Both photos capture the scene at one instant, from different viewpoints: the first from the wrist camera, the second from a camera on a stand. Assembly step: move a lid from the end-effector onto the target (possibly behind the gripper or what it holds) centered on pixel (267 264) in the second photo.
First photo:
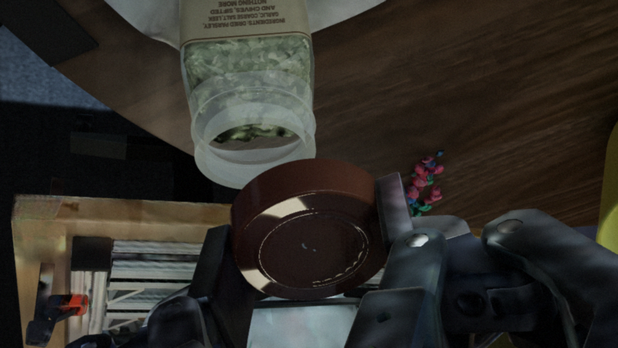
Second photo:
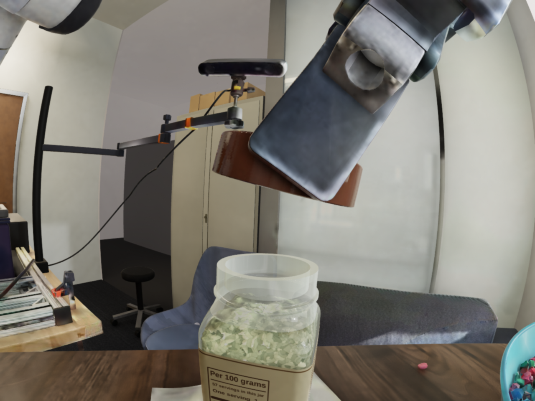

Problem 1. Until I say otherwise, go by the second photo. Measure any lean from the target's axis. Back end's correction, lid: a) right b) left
b

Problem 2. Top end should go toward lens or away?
away

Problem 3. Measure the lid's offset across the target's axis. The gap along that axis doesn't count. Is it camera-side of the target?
Yes.

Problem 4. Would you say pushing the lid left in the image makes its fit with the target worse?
No

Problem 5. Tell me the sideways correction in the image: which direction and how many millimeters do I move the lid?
Left, 4.0 mm
